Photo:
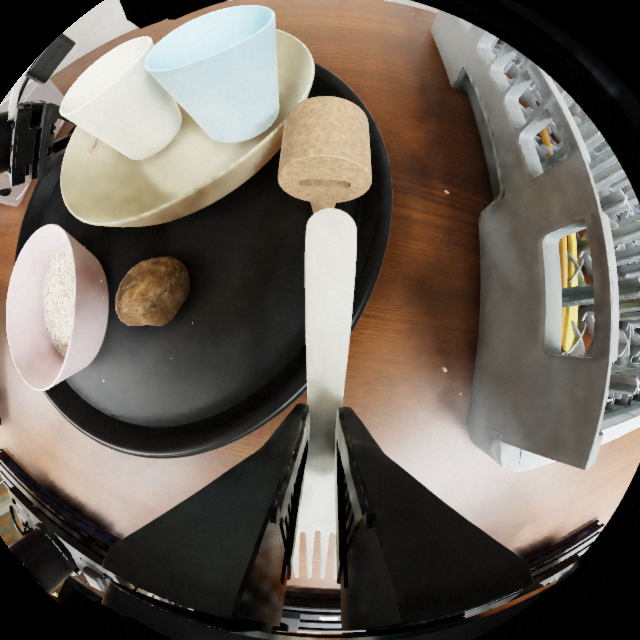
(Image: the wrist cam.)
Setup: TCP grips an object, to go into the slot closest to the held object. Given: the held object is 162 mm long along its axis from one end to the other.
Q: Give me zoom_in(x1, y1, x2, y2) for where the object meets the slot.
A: zoom_in(180, 140, 430, 390)
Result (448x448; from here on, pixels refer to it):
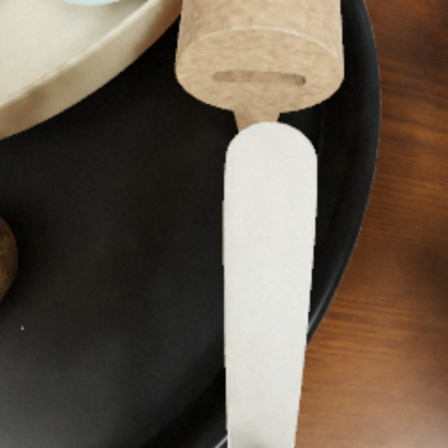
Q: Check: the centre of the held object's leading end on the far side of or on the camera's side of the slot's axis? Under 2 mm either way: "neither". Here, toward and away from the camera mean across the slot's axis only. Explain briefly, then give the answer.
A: Leading end at (272, 123), slot at (259, 77)
Gap along the axis ≈ 10.5 mm
Pushed straight in, it lands at (273, 89)
Its miss has a component of 11.5 px away from the camera
Scale that way ≈ 1.92 px/mm
Offset = 11.5 / 1.92 = 6.0 mm
Answer: Far side
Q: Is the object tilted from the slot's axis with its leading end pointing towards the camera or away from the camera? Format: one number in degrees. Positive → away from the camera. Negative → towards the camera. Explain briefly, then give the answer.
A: If it were straight, the object would be seen about 64° from end-on
It's seen about 54° from end-on
Its tail end leans 64 - 54 = 10° towards the camera, so its leading end points away from the camera
Answer: 10
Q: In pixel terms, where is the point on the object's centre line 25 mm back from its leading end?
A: (269, 210)
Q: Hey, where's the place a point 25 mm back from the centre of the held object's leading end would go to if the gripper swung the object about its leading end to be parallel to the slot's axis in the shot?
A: (270, 216)
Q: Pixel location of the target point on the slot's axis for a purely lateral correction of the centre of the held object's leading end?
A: (257, 112)
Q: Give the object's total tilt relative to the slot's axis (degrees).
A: 10
